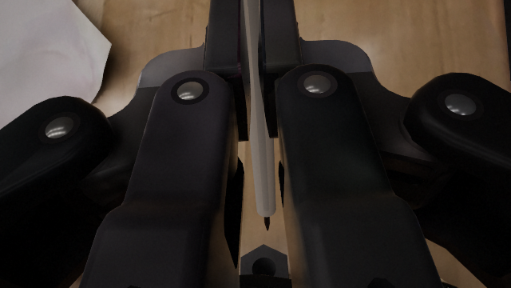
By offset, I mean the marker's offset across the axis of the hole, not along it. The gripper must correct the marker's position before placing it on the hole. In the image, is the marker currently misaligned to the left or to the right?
To the right
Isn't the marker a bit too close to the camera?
No
